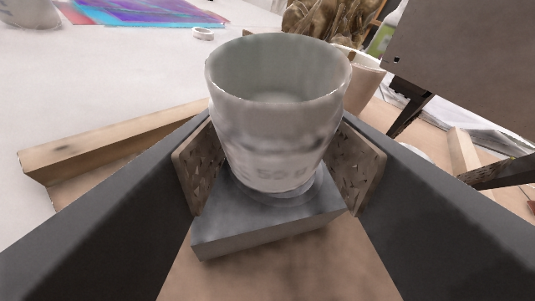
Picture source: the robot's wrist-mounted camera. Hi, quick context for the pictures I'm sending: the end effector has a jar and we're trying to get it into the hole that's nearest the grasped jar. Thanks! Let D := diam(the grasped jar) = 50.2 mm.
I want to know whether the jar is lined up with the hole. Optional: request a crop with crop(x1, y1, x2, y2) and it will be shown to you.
crop(90, 20, 360, 290)
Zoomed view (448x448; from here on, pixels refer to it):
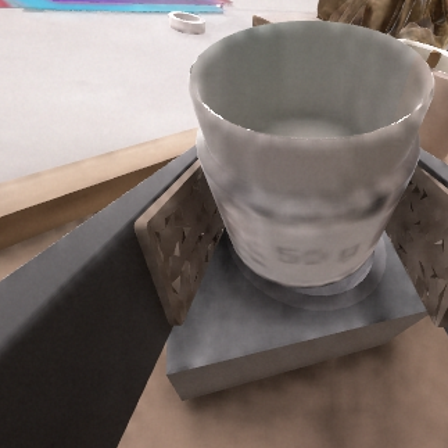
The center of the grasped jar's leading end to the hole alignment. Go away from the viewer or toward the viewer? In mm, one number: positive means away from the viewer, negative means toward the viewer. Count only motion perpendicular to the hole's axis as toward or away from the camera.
5
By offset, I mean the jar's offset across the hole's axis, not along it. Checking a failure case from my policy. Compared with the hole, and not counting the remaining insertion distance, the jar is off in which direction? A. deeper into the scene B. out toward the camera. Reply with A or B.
B
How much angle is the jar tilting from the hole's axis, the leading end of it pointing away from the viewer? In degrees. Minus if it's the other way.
11
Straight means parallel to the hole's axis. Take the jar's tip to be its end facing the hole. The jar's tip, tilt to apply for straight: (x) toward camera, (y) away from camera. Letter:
x
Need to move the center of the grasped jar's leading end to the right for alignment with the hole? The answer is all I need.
yes
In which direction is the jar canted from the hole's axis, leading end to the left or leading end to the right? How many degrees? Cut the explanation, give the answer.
right, 10°
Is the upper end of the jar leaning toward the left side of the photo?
Yes
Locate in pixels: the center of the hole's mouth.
x=309, y=231
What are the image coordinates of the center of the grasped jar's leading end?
x=303, y=218
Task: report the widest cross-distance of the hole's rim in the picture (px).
139 px
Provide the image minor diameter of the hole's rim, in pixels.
104 px
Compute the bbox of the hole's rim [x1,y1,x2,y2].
[239, 184, 373, 295]
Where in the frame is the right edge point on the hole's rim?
x=374, y=256
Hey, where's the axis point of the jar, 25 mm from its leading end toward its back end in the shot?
x=305, y=165
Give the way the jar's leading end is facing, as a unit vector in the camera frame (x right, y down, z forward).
[0.01, 0.58, 0.81]
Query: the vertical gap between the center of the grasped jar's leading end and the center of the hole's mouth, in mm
10 mm
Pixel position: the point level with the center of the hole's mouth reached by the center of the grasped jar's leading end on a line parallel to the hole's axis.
x=296, y=236
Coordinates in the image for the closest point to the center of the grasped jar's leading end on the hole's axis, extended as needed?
x=316, y=213
